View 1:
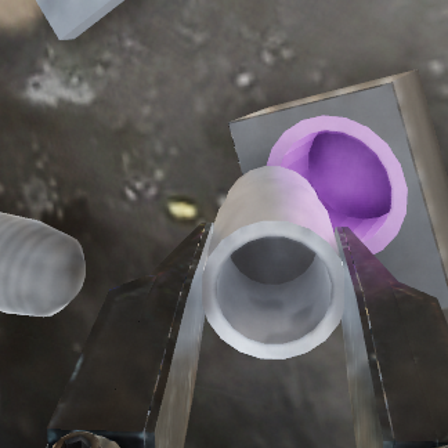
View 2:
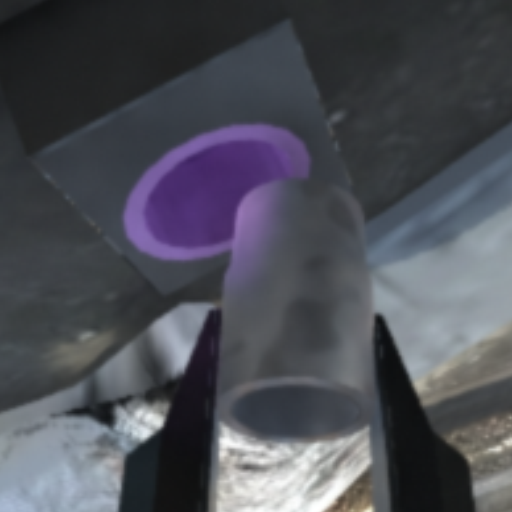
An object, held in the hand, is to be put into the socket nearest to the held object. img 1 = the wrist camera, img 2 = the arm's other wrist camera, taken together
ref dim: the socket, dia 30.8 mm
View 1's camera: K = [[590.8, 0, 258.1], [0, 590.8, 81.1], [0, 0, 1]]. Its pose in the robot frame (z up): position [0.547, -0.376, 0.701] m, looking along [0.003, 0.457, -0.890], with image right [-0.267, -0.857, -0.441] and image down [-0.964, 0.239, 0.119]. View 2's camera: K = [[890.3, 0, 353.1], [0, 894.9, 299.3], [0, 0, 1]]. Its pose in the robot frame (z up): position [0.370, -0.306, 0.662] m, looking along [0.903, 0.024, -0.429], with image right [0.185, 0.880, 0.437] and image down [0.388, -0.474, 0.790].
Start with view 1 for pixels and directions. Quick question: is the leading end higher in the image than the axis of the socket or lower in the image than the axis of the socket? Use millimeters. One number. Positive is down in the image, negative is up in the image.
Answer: 3.7

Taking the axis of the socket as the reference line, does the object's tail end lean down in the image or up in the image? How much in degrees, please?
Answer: 0°

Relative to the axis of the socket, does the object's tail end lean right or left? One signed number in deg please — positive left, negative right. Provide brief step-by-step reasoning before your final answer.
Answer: Leading end at [271, 212]
30 mm back along its center line: [273, 266]
If it were straight, that would be at [210, 258]
The difference has a component of 57.9 px right
At about 4.5 px/mm, that's 57.9 / 4.5 = 12.9 mm
Its tail end leans asin(12.9 / 30) = 25° that way, so its leading end points left
Answer: -25
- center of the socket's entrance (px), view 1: [332, 189]
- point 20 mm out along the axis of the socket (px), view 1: [303, 213]
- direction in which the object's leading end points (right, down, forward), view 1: [0.01, -0.14, 0.99]
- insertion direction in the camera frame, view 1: [0.44, -0.12, 0.89]
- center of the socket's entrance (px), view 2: [220, 196]
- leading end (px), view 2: [300, 218]
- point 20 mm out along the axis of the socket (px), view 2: [260, 276]
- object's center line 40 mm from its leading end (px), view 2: [295, 412]
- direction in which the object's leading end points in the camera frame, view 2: [-0.01, -0.85, 0.52]
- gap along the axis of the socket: 13.0 mm
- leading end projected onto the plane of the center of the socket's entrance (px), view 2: [273, 167]
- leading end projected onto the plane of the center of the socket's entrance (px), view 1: [292, 197]
